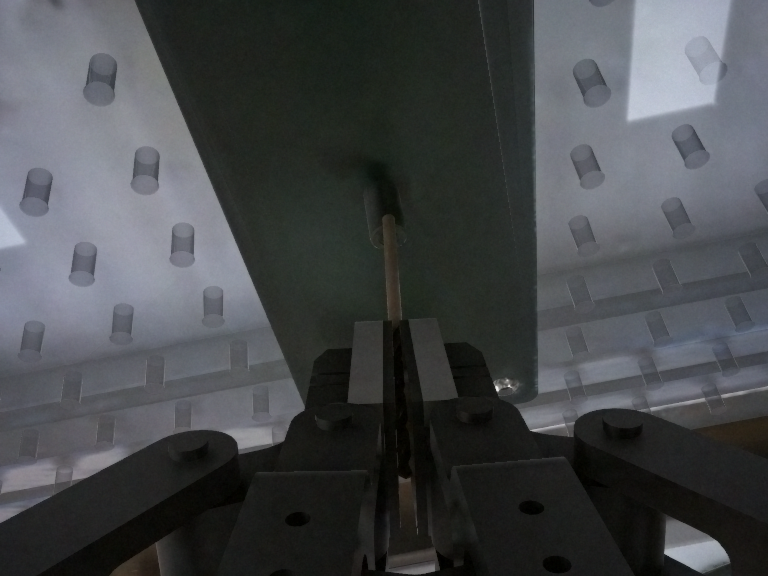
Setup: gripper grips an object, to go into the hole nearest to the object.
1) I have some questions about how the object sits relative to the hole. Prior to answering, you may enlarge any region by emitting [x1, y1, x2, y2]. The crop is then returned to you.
[290, 120, 540, 370]
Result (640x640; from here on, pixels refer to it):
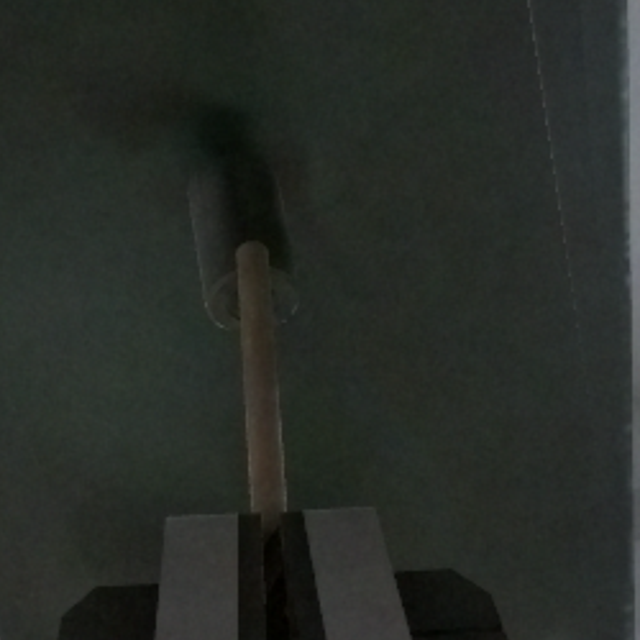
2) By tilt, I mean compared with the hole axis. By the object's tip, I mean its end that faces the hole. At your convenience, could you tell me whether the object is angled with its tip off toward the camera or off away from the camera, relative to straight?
Away
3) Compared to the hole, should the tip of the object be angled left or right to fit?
Left.
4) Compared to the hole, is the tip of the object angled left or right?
Right.
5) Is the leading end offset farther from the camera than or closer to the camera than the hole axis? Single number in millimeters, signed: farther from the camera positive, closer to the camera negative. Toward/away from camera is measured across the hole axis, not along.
-9.1
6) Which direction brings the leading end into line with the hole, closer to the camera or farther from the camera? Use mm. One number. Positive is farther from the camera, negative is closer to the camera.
9.1
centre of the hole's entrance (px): [253, 303]
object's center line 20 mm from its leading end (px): [264, 435]
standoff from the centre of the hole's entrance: 2.8 mm
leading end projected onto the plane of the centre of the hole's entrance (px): [247, 226]
